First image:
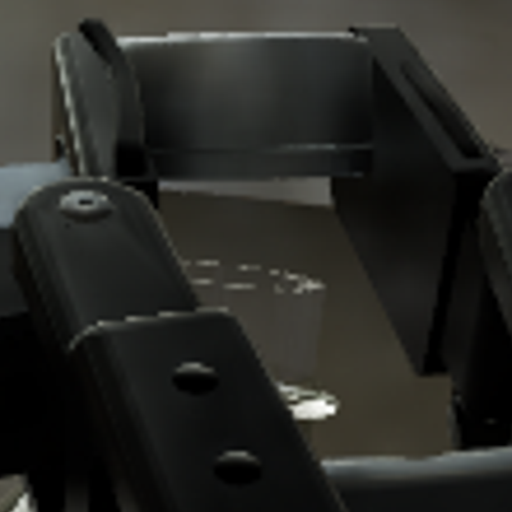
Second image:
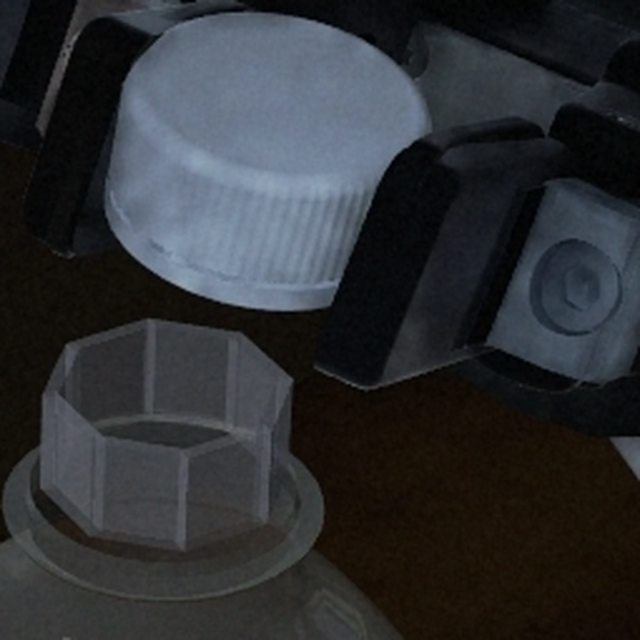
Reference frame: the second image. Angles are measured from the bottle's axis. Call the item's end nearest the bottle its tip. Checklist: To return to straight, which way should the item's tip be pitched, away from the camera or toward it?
The tip should be pitched 4° toward the camera.

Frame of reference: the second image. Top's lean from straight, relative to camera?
4° toward the camera.

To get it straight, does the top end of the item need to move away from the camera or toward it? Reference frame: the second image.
Away

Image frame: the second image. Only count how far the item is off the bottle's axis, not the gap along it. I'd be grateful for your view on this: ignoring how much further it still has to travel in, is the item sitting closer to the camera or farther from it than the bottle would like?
farther

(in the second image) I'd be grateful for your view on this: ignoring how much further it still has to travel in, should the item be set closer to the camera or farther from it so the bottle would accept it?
closer

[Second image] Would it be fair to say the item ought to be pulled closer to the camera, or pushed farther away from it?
pulled

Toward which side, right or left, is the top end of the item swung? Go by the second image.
right

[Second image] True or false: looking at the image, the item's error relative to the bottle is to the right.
True

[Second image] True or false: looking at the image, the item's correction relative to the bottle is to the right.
False
